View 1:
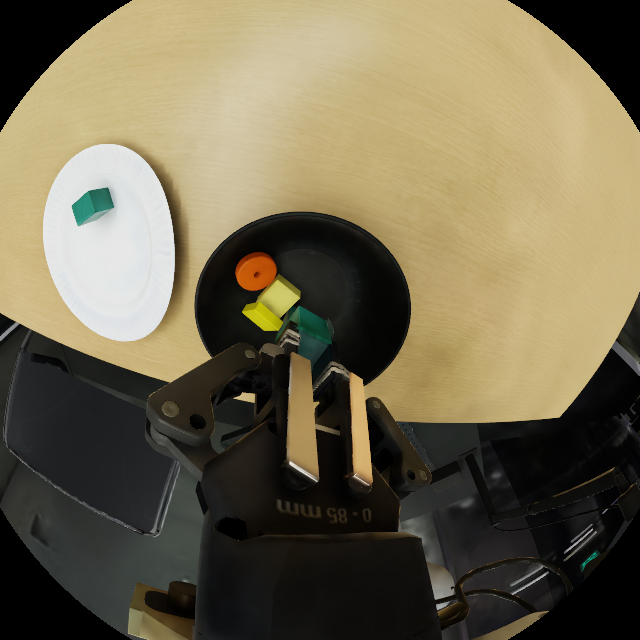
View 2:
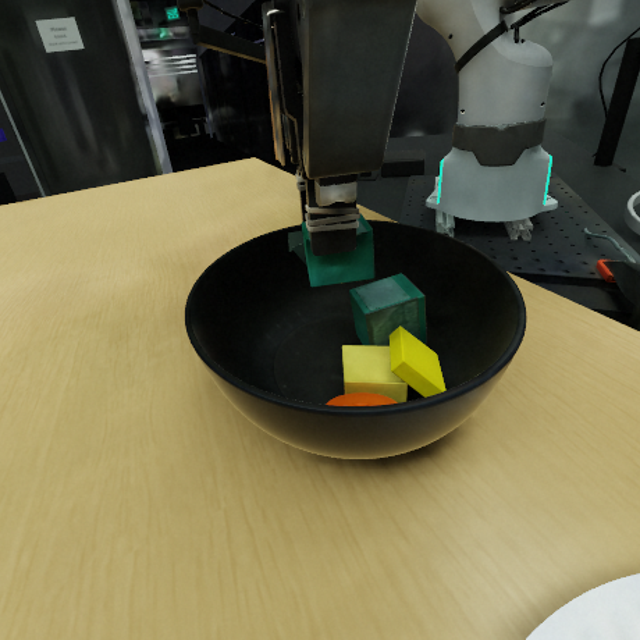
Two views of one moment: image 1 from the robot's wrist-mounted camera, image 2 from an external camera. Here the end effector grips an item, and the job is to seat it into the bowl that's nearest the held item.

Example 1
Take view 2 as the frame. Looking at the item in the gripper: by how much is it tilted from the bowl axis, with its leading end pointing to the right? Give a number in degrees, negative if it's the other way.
2.1
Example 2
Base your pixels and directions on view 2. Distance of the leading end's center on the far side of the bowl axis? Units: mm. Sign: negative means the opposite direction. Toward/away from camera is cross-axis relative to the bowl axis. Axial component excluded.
-0.5
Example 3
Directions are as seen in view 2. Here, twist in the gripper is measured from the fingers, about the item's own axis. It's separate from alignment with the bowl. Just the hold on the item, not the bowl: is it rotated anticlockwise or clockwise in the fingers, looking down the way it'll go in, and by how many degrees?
Clockwise, 3.4°
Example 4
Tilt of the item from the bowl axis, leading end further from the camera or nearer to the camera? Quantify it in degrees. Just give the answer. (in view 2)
1.2° nearer
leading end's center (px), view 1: (301,329)
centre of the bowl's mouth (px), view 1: (302,328)
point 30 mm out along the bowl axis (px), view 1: (301,352)
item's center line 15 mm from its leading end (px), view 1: (302,341)
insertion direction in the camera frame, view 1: [-0.04, -0.51, 0.86]
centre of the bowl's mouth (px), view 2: (338,276)
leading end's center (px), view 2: (337,272)
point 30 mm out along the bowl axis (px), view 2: (335,227)
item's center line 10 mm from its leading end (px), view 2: (336,256)
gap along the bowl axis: 3.0 mm
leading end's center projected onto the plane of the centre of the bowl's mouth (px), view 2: (338,276)
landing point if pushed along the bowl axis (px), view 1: (302,327)
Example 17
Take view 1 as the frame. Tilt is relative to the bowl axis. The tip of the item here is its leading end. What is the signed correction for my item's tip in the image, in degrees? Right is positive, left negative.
2.3°
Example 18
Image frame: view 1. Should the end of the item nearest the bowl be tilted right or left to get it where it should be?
right
